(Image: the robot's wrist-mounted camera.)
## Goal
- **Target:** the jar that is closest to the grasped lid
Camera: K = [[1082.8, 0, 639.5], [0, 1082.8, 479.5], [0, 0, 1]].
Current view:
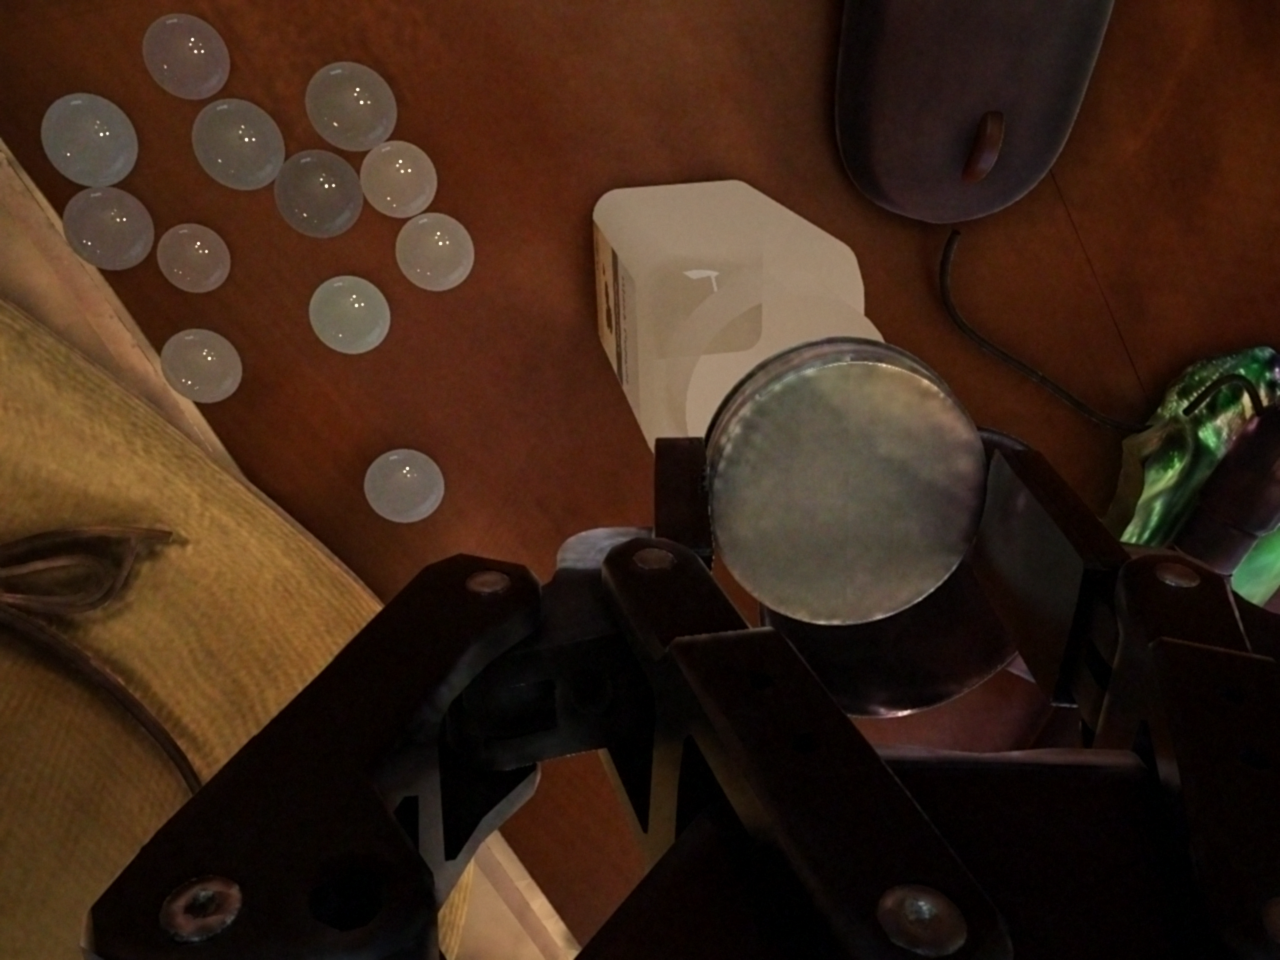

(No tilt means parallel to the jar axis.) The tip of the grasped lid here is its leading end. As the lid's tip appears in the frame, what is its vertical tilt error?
Tip tilted down
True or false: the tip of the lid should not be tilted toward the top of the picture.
False
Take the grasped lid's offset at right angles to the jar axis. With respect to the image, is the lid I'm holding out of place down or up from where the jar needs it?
down
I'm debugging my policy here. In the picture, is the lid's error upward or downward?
Downward
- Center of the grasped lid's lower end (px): [833, 473]
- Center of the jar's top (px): [791, 401]
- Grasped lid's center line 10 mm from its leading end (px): [845, 494]
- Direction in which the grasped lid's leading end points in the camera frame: [-0.01, -0.32, 0.95]
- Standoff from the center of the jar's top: 2.0 cm
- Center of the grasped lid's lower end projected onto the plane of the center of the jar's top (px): [795, 426]
